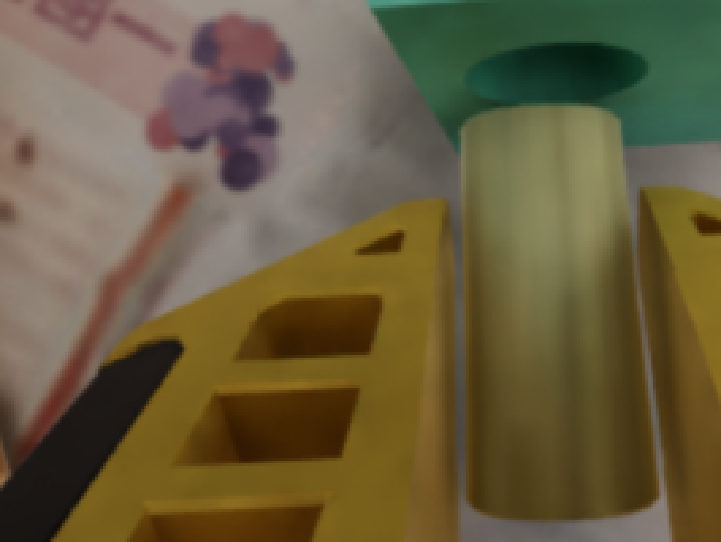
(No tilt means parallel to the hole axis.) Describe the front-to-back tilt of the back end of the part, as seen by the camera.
Leaning away from the camera
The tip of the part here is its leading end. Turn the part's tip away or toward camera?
away
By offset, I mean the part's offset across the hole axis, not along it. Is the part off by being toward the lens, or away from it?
Away from the lens, 11.1 mm.
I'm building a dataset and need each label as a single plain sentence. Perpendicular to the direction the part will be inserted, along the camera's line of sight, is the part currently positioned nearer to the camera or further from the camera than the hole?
It is positioned further from the camera.
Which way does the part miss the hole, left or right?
left
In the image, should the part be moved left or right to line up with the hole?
Right
